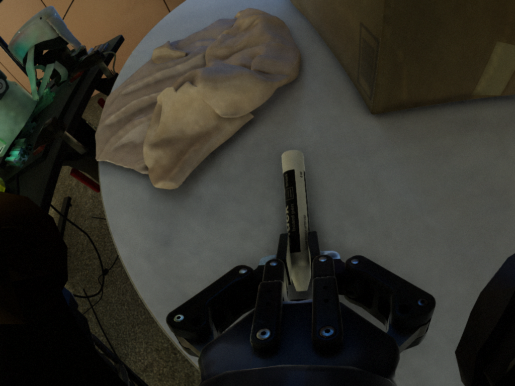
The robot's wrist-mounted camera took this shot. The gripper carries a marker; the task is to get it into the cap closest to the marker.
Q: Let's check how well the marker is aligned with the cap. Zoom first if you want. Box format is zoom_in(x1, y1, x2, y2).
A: zoom_in(260, 230, 360, 330)
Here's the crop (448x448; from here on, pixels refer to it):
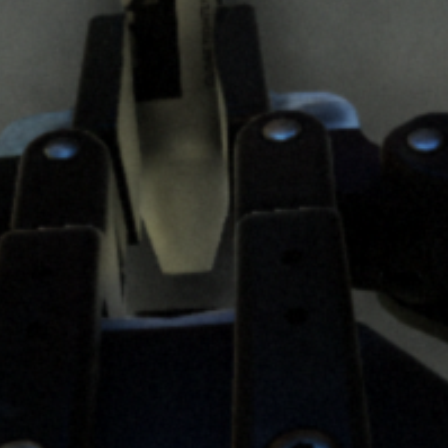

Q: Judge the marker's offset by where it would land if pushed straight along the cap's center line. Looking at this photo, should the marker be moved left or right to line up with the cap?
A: It should be moved left.

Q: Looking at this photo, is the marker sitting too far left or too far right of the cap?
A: It's sitting too far right.

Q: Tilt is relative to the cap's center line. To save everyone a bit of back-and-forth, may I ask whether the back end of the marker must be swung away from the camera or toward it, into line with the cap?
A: Away

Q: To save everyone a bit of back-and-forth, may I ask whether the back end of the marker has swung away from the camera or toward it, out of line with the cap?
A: Toward

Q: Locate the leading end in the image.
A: (187, 271)

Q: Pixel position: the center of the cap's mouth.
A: (177, 312)

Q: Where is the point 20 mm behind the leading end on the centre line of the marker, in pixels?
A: (181, 152)

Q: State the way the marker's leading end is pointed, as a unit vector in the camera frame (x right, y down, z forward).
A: [0.03, 0.95, -0.32]

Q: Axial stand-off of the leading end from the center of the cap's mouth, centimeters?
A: 0.68 cm

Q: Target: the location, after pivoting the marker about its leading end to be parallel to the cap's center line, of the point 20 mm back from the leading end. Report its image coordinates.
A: (182, 154)

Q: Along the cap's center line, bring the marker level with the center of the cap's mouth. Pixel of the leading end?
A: (188, 311)

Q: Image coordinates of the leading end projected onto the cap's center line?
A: (176, 272)

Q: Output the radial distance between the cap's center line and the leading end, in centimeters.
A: 0.28
